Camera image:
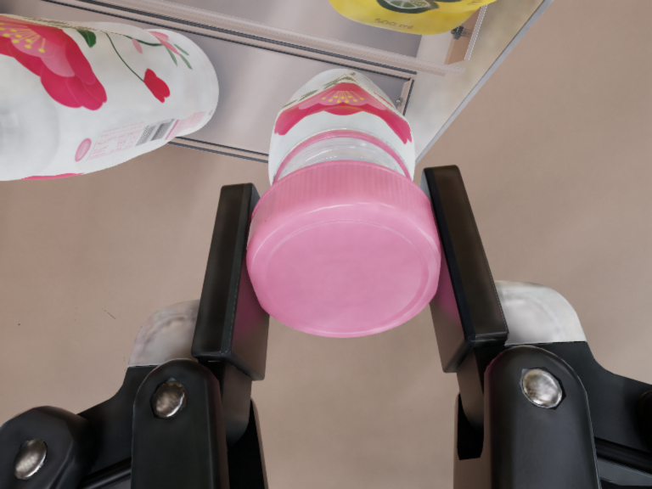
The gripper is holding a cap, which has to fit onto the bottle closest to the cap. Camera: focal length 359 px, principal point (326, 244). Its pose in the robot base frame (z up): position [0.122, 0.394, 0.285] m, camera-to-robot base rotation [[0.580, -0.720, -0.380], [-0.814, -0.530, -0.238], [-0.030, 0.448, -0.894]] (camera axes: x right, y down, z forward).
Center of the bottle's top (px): (342, 222)
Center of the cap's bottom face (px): (342, 243)
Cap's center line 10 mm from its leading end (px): (343, 276)
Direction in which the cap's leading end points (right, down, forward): [0.01, -0.67, 0.75]
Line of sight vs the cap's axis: 42°
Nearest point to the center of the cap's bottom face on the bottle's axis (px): (343, 244)
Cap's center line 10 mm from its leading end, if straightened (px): (343, 266)
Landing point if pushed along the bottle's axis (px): (341, 221)
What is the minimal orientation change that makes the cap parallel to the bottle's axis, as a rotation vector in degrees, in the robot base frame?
[-10, 12, 0]
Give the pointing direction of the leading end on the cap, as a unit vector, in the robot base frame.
[0.20, 0.17, -0.97]
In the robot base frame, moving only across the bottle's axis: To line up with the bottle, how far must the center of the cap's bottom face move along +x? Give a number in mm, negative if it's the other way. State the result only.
-0.2
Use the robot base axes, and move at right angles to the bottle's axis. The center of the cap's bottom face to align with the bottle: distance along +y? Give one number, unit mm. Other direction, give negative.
-0.3
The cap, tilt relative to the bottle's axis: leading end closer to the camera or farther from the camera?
Closer
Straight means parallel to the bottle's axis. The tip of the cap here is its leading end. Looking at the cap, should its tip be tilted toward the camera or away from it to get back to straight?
away
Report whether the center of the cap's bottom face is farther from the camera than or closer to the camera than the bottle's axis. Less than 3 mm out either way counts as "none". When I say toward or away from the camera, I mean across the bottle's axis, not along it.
none
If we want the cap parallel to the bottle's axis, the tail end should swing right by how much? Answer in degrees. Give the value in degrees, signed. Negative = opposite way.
-1
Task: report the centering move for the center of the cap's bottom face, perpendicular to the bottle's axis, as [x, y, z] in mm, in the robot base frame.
[-0.2, -0.3, 0.0]
